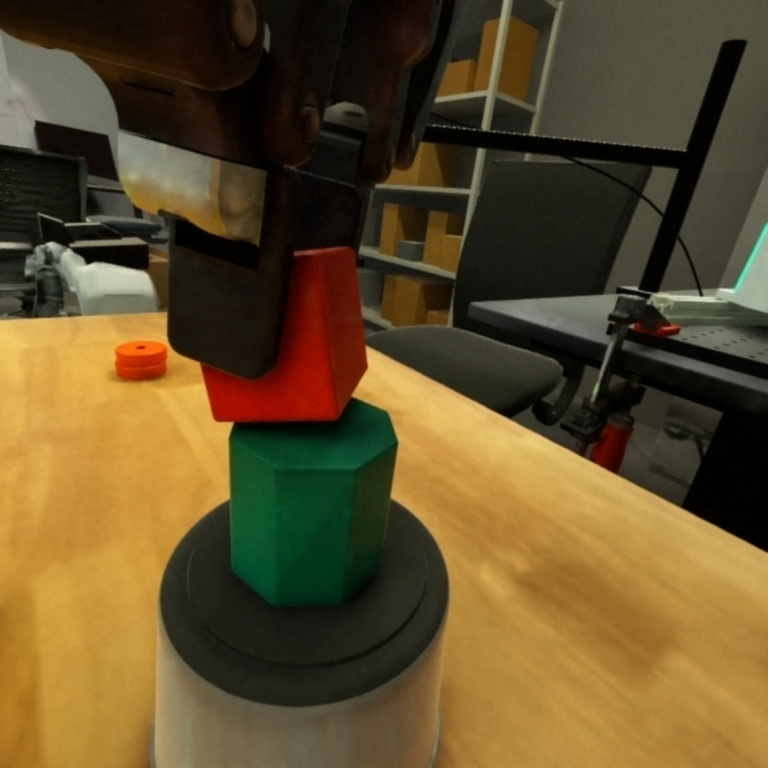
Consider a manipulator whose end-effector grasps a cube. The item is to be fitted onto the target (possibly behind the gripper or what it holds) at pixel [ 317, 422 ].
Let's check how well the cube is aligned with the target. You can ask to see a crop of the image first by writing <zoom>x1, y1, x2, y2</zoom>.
<zoom>160, 230, 500, 570</zoom>
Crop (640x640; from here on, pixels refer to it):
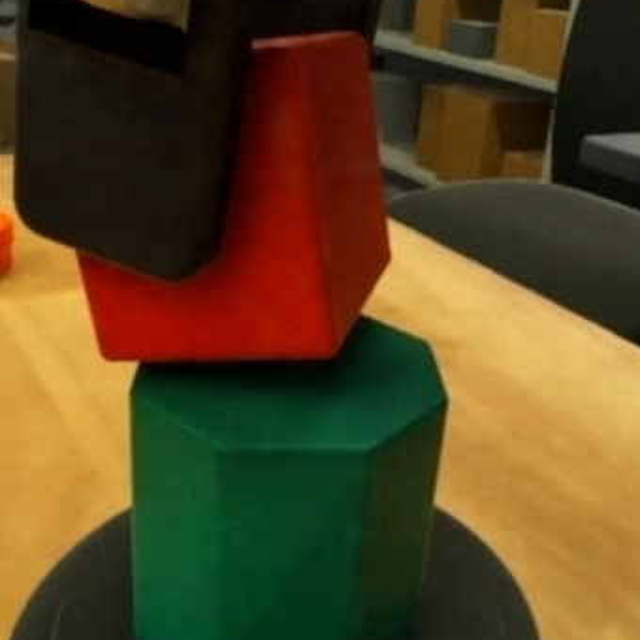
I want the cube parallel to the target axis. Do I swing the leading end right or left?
Left
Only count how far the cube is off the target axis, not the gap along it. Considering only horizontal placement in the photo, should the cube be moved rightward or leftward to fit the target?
It should be moved rightward.
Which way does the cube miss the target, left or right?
left
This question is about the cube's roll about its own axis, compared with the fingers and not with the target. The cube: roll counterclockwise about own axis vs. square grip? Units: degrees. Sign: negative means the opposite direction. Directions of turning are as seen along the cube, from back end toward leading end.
+7
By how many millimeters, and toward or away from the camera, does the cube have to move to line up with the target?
7.0 mm toward the camera.
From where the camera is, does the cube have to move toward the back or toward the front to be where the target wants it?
front
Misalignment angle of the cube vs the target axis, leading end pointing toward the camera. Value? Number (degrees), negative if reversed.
+5
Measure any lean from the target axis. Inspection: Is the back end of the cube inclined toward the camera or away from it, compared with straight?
The back end is inclined 5° away from the camera.
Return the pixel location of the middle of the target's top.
(295, 362)
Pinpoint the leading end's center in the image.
(263, 309)
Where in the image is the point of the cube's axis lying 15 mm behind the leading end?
(244, 196)
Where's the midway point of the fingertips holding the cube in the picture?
(205, 210)
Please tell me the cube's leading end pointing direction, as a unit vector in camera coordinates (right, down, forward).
[0.09, 0.94, 0.33]
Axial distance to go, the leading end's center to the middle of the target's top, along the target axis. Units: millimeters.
4.0 mm
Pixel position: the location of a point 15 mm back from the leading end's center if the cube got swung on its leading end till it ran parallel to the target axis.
(268, 198)
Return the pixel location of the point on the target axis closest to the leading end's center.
(297, 334)
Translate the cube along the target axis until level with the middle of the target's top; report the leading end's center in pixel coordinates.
(262, 336)
